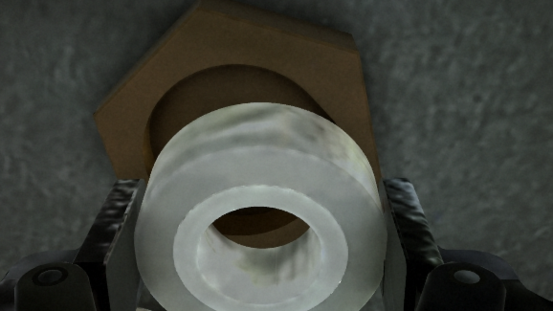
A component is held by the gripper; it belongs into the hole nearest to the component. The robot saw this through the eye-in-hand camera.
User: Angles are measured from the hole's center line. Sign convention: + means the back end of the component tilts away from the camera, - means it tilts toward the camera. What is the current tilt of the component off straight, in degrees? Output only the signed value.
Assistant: +5
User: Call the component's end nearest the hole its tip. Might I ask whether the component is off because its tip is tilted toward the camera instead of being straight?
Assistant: Yes
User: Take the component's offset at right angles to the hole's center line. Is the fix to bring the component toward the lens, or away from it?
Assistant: Away from the lens, 4.3 mm.
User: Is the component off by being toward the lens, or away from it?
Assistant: Toward the lens, 4.3 mm.
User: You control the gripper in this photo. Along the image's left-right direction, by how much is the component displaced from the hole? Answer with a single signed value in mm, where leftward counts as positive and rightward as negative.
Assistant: -7.0 mm
